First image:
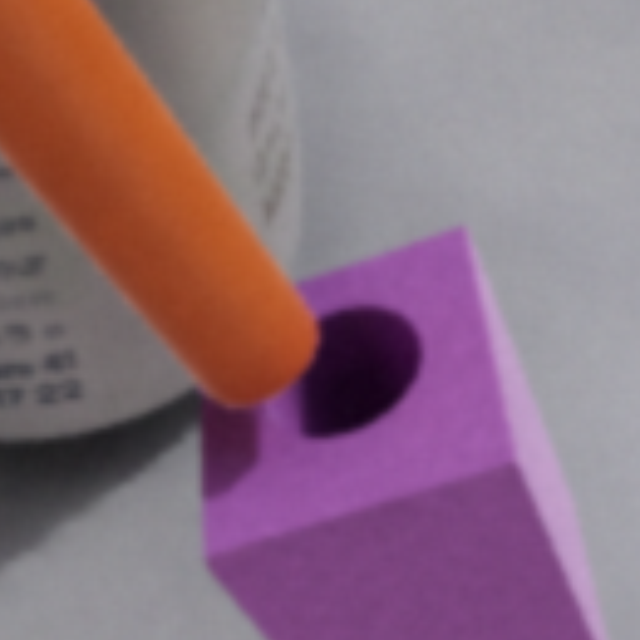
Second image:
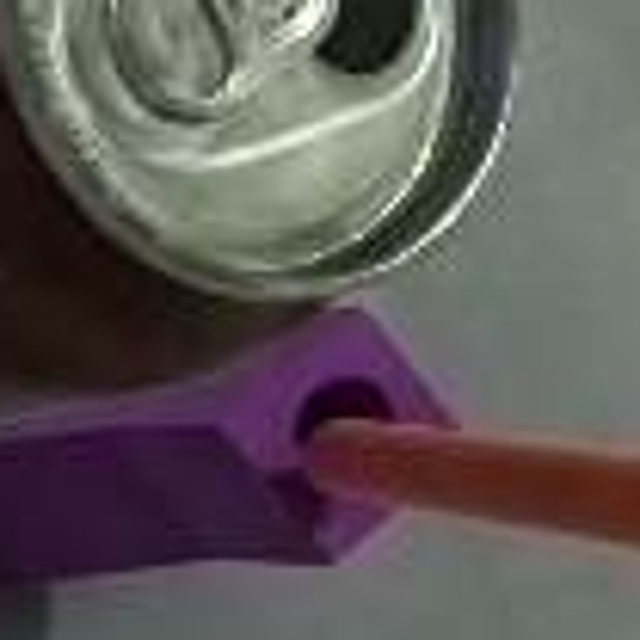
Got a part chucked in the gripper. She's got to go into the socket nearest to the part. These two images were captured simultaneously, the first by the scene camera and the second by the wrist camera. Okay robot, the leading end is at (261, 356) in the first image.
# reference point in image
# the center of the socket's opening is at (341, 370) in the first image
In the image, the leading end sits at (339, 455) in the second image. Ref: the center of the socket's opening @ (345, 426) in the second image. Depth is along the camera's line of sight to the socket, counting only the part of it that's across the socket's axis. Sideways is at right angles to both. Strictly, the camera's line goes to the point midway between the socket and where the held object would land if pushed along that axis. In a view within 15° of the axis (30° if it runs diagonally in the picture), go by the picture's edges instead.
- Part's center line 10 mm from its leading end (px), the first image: (170, 240)
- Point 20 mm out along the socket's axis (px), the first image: (199, 115)
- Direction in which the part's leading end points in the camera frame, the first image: [0.41, 0.53, 0.75]
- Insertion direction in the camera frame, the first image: [0.31, 0.54, 0.78]
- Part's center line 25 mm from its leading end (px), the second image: (424, 468)
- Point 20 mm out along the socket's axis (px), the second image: (430, 424)
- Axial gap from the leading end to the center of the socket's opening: 4.0 mm
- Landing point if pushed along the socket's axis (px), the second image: (322, 455)
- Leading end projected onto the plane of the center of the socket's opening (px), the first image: (287, 398)
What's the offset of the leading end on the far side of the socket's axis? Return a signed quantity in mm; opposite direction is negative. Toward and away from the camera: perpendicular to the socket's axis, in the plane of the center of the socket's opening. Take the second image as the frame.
-2.1
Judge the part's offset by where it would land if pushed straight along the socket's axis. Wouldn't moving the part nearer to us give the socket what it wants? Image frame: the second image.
No
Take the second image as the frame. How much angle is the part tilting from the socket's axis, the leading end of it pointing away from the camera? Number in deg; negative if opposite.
+5
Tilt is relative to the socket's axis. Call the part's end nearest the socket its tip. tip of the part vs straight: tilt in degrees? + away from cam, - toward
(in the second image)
+5°
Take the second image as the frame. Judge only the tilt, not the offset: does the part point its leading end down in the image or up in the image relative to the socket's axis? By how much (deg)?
3° up
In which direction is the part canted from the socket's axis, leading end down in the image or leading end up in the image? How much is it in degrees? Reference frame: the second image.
3° up
